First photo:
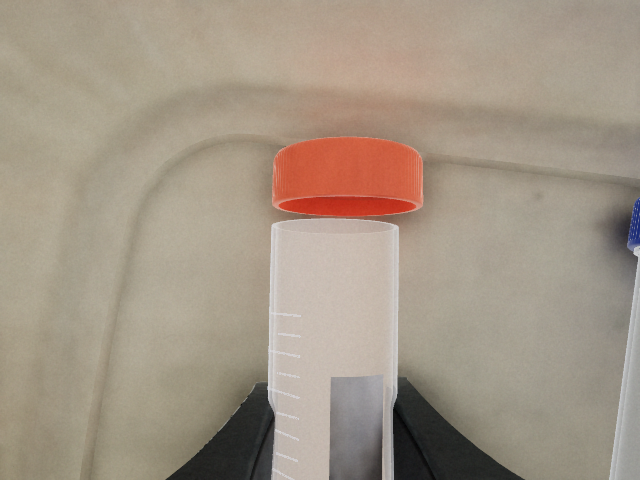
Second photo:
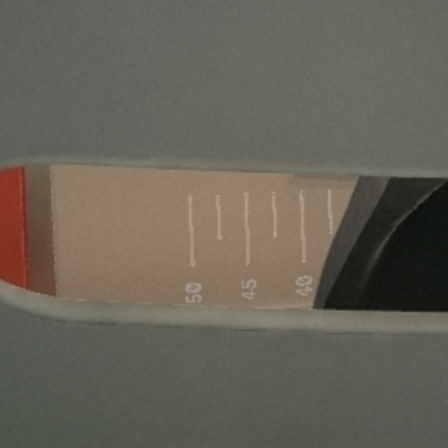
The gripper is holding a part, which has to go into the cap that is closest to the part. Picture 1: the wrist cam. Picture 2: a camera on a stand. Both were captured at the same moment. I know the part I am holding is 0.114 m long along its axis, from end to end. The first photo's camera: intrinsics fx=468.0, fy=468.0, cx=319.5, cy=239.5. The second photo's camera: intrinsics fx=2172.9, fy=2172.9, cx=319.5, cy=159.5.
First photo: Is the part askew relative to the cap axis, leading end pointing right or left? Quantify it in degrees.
0°
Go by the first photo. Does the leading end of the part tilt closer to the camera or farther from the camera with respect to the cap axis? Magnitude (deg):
farther, 1°
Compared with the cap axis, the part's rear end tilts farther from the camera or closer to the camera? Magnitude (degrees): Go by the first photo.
closer, 1°
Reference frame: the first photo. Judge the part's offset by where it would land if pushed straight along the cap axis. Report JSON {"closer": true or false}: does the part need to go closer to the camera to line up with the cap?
{"closer": true}
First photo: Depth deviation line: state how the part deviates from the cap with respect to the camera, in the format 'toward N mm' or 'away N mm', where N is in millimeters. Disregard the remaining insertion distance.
away 1.5 mm
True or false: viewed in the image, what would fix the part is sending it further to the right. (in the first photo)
True
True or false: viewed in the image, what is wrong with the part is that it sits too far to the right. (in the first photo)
False
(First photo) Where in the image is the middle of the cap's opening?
(346, 207)
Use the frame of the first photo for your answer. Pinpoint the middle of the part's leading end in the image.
(334, 227)
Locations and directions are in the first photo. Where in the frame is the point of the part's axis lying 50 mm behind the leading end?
(331, 446)
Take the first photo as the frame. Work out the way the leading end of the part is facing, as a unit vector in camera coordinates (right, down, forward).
[0.02, -1.00, 0.09]
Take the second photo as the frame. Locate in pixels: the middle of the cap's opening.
(24, 210)
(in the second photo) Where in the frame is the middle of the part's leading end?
(55, 229)
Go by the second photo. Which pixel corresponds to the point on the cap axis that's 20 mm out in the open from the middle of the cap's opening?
(156, 206)
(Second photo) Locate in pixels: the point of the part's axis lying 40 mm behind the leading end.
(317, 216)
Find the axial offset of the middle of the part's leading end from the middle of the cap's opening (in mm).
4.6 mm
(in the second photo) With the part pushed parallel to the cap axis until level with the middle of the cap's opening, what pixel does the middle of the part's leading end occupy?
(24, 231)
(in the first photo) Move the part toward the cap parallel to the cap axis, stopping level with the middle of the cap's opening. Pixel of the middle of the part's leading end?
(335, 208)
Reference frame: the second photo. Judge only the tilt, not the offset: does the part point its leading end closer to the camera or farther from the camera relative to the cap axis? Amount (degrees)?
farther, 1°
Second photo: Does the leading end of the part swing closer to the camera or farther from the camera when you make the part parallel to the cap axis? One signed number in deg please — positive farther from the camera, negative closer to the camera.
-1
